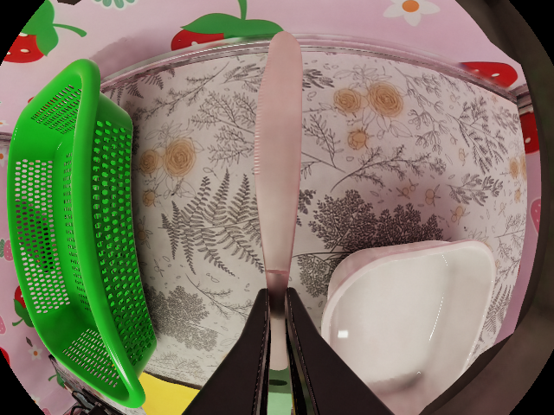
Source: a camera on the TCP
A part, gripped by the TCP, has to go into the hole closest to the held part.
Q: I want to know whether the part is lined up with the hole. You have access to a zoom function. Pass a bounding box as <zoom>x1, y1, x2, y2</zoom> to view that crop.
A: <zoom>200, 295, 320, 415</zoom>
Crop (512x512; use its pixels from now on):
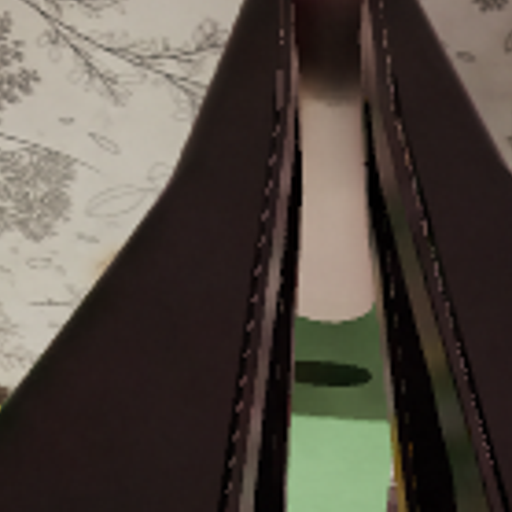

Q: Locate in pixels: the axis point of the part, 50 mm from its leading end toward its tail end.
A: (327, 163)

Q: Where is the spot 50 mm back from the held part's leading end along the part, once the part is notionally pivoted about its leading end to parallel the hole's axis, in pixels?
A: (330, 92)

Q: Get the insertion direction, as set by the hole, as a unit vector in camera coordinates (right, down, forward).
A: [-0.02, 1.00, 0.06]

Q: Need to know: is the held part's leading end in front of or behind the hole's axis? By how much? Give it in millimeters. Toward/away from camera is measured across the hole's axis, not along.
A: in front, 5 mm

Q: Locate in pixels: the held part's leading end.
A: (325, 318)

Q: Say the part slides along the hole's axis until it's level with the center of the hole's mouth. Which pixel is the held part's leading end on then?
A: (323, 392)

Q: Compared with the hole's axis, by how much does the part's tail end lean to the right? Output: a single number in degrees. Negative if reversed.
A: -0.2

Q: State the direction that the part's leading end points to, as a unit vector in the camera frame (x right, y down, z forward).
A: [-0.01, 0.93, 0.36]

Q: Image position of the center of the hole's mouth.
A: (323, 373)

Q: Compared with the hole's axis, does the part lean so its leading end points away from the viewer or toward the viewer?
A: away

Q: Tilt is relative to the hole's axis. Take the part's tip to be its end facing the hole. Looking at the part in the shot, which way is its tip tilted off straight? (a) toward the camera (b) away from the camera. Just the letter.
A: b

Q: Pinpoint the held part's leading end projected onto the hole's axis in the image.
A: (325, 299)
